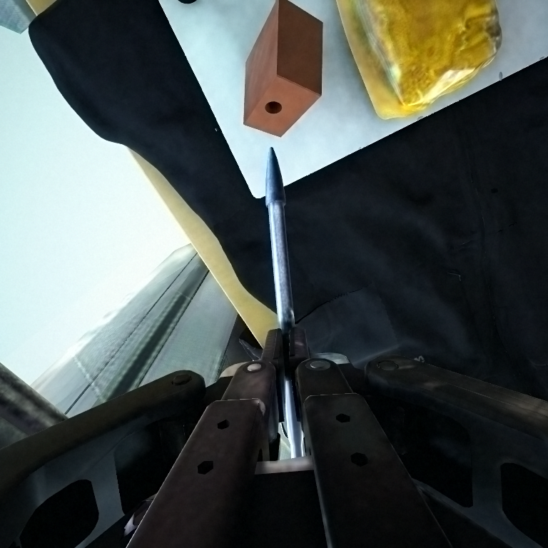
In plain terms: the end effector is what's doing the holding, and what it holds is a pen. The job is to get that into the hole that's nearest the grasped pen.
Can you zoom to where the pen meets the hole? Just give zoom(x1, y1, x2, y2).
zoom(190, 80, 350, 240)
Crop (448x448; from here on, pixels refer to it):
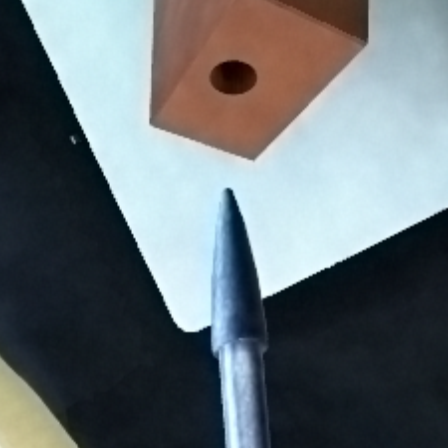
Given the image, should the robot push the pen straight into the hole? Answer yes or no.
No. Swing the pen's rear end 6° left and 4° away from the camera, pivoting on its leading end. Shift the pen 5.5 mm away from the camera. Then guide it straight in.
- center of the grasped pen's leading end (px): [227, 191]
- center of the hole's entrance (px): [233, 78]
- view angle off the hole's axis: 54°
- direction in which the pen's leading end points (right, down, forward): [-0.08, -0.99, 0.14]
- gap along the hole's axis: 25.0 mm
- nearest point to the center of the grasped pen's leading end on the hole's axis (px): [229, 207]
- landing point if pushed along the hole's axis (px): [231, 56]
